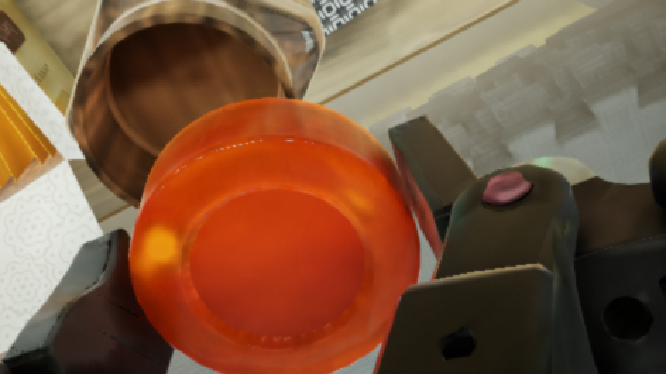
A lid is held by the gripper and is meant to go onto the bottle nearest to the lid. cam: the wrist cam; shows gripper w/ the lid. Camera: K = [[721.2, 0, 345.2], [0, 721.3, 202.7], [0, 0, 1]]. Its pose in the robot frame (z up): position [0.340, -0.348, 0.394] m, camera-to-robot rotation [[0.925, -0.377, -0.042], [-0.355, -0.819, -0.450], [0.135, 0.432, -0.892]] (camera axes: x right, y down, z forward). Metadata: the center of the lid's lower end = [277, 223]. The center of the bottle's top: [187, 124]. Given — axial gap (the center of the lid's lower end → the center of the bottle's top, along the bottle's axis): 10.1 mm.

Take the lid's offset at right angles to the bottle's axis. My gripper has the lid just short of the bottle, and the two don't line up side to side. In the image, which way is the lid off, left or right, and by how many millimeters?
Right, 15 mm
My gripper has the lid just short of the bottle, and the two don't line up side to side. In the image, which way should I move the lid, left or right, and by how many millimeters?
Left, 15 mm
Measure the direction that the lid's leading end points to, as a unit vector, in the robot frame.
[0.05, 0.00, -1.00]
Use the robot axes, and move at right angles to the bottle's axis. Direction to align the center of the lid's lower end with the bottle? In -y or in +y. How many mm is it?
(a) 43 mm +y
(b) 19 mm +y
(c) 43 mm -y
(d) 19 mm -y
b
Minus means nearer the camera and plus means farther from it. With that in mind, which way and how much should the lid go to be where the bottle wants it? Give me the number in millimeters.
-13 mm
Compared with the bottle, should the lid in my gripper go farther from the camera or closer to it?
It should go closer to the camera.
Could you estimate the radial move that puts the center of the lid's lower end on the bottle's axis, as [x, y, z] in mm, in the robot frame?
[-7.9, 18.7, 0.0]
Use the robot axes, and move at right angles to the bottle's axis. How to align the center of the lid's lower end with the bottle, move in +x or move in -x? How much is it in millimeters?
8 mm -x
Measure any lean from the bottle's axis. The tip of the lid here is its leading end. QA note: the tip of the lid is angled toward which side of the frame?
Right
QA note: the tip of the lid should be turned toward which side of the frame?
Left
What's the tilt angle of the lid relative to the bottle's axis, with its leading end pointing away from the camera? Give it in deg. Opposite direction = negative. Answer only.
-1
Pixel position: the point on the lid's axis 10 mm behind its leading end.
[277, 253]
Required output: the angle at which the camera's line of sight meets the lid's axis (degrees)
28
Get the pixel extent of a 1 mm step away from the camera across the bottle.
5.6
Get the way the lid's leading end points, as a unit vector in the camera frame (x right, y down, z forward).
[-0.09, -0.45, 0.89]
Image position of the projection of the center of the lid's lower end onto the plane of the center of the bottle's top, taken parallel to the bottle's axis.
[274, 197]
